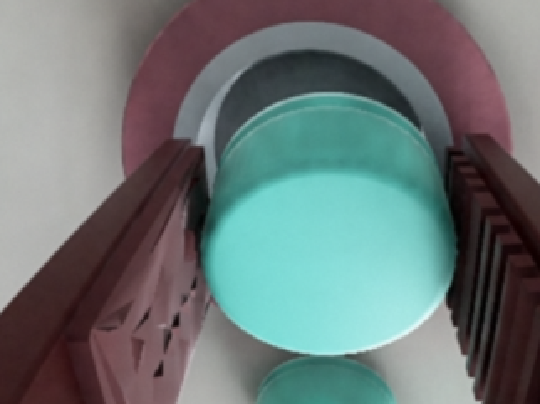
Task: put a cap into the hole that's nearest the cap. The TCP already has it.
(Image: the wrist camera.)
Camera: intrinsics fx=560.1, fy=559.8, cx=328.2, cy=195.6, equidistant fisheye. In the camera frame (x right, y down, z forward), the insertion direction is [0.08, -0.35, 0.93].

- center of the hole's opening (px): (309, 168)
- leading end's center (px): (328, 197)
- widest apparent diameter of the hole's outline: 234 px
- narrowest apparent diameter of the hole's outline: 221 px
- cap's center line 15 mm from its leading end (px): (329, 263)
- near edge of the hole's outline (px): (344, 54)
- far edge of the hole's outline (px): (279, 267)
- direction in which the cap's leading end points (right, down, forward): [-0.01, -0.55, 0.84]
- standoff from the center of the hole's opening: 4 mm
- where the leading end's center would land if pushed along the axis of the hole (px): (330, 187)
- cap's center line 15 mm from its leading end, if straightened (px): (317, 240)
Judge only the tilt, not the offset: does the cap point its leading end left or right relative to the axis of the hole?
left
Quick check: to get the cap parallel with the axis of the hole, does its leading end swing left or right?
right
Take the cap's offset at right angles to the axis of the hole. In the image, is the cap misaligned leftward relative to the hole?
No
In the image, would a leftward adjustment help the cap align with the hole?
Yes
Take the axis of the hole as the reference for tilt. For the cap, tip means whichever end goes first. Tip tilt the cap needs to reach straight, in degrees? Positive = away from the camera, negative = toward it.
+11°
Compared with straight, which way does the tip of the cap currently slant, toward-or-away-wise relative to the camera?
Toward the camera
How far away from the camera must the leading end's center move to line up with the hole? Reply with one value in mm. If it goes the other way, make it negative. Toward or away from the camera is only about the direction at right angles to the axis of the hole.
-2
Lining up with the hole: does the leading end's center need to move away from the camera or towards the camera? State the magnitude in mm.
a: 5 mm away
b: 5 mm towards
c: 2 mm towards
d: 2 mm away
c
